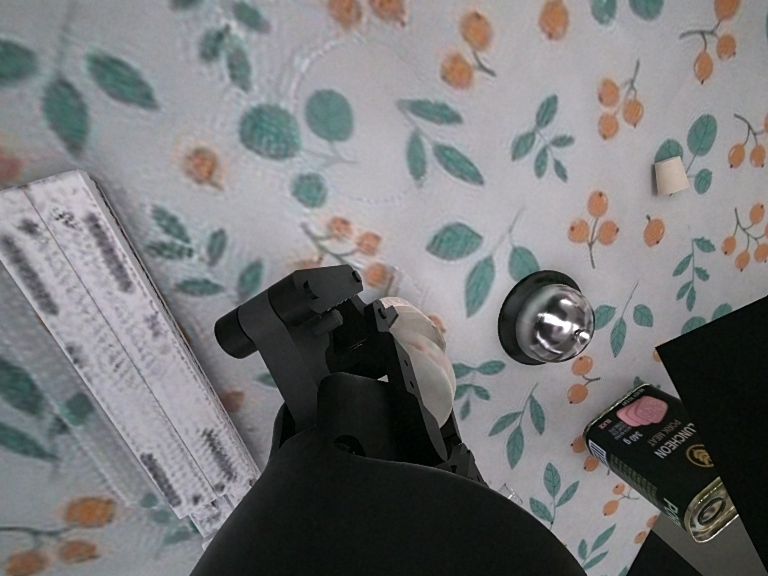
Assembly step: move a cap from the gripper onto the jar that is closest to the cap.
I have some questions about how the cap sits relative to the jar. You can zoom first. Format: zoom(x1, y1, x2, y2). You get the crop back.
zoom(240, 260, 500, 520)
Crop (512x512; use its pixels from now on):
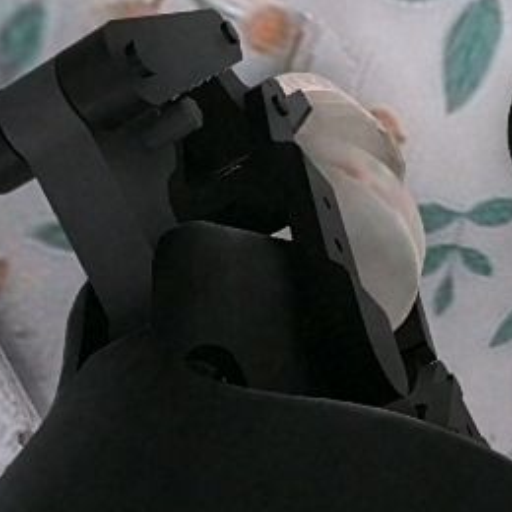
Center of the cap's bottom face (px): (316, 230)
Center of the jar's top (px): (333, 184)
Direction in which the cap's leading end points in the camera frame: [0.30, -0.32, 0.90]
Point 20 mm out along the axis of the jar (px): (357, 213)
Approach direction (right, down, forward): [-0.25, -0.21, 0.94]
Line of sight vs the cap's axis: 37.5°
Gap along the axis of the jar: 31.5 mm
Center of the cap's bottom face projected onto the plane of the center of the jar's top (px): (285, 180)

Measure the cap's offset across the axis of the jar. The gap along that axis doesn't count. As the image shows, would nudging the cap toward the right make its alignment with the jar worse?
No

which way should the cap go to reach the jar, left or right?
right

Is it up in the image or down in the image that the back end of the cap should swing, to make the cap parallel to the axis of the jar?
Up

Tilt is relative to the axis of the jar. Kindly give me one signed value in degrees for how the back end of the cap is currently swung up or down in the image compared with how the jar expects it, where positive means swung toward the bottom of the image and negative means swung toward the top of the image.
+6.4°

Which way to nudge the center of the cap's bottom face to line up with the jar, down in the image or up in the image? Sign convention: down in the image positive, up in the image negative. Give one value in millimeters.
+2.9

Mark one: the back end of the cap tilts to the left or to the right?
left
